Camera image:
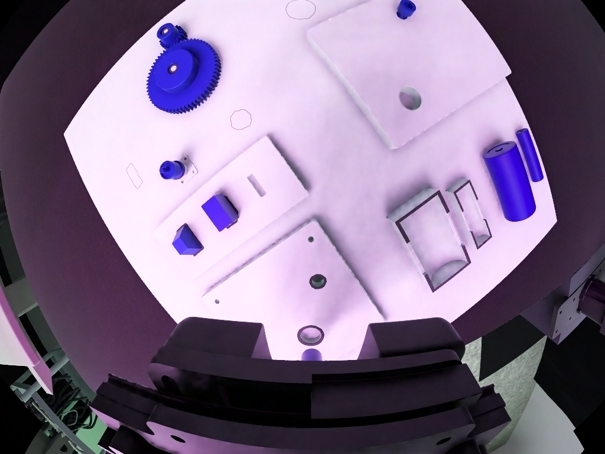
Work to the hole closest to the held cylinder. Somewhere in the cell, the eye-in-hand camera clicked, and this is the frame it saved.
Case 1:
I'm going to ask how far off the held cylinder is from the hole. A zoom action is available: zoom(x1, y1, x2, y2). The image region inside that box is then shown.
zoom(270, 280, 370, 380)
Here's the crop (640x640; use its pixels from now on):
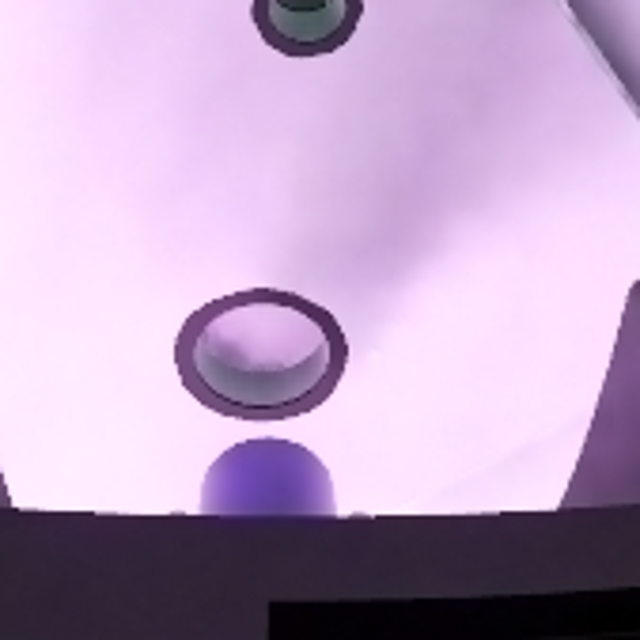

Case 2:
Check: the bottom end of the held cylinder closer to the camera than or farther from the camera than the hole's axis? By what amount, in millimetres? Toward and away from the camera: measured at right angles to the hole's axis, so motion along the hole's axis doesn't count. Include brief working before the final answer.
Leading end at [267, 496], hole at [262, 357]
Gap along the axis ≈ 22.7 mm
Pushed straight in, it lands at [265, 379]
Its miss has a component of 21.7 px farther from the camera
Scale that way ≈ 6.04 px/mm
Offset = 21.7 / 6.04 = 3.6 mm
Answer: farther, 3.6 mm

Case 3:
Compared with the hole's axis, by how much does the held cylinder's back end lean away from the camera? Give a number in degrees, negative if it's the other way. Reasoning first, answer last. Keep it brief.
If it were straight, the held cylinder would be seen about 42° from end-on
It's seen about 22° from end-on
Its back end leans 42 - 22 = 20° closer to the camera, so its leading end points farther from the camera
Answer: -20

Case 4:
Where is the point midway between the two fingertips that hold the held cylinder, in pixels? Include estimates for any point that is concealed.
[260, 545]

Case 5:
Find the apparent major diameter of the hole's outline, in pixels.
136 px

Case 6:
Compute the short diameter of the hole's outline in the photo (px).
104 px

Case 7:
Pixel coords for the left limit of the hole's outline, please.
[193, 359]

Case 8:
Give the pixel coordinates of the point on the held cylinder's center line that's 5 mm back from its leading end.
[267, 512]

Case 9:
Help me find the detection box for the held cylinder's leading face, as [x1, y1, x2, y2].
[199, 435, 334, 554]

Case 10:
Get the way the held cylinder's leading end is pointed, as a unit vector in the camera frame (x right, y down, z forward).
[0.03, 0.14, 0.99]

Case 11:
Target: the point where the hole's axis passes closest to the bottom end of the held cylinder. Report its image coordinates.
[264, 473]

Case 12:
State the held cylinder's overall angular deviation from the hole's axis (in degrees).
20°
